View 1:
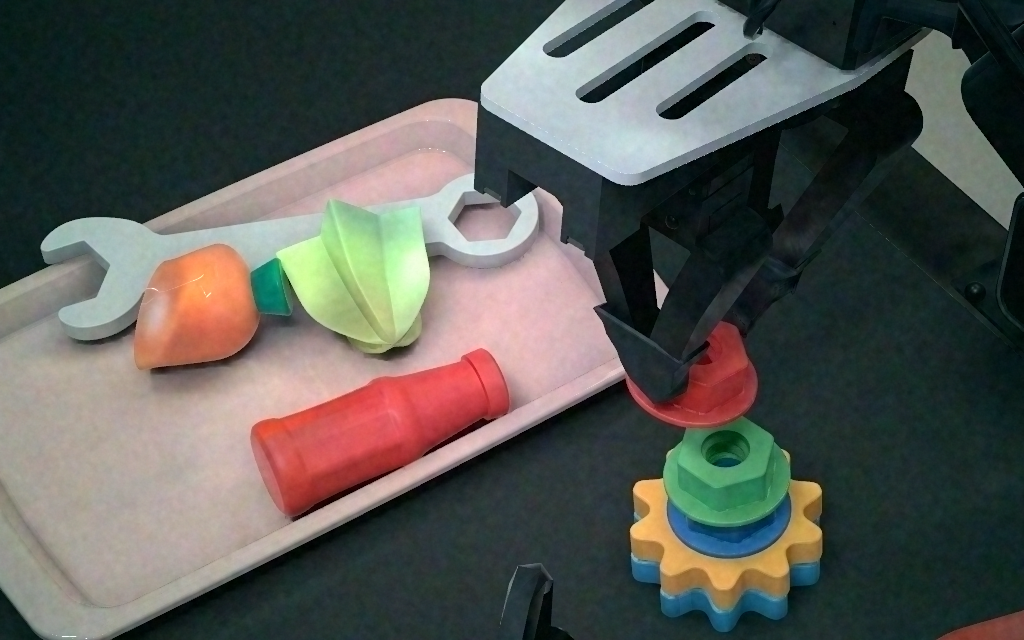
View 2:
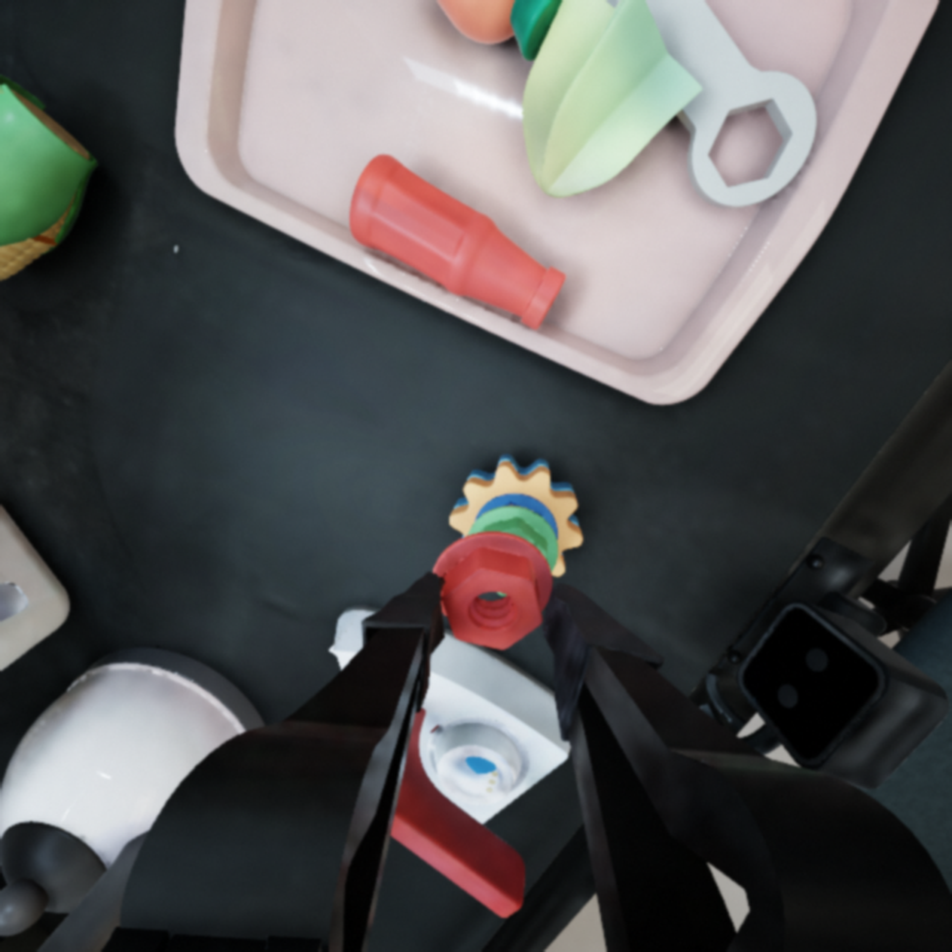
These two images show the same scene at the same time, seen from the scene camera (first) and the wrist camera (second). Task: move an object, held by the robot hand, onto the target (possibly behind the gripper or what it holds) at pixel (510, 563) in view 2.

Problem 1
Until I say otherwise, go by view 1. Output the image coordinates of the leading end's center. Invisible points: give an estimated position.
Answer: (690,380)

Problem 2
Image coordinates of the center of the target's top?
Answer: (726,447)

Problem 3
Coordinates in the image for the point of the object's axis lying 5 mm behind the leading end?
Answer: (693,367)

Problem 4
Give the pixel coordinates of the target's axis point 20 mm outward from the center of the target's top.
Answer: (724,397)

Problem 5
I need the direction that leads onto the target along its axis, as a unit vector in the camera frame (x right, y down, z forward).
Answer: [0.09, 0.70, 0.71]

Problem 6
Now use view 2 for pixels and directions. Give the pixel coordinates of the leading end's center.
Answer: (491,582)

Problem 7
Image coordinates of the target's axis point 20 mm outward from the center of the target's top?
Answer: (506,594)

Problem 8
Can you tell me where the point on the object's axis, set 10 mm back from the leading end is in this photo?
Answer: (492,605)

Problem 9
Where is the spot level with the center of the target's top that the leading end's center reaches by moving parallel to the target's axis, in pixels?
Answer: (498,543)

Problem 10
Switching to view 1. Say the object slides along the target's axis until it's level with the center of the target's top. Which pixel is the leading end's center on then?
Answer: (694,447)

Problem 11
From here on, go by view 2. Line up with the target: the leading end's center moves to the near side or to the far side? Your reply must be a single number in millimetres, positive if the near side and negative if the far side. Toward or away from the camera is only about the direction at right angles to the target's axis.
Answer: -7.0

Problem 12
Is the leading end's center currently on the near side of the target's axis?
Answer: Yes

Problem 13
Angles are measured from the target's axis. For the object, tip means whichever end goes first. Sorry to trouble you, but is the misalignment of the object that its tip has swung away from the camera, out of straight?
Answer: No

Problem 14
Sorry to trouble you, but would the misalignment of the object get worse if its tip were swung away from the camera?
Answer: No

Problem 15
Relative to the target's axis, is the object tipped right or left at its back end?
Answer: Right
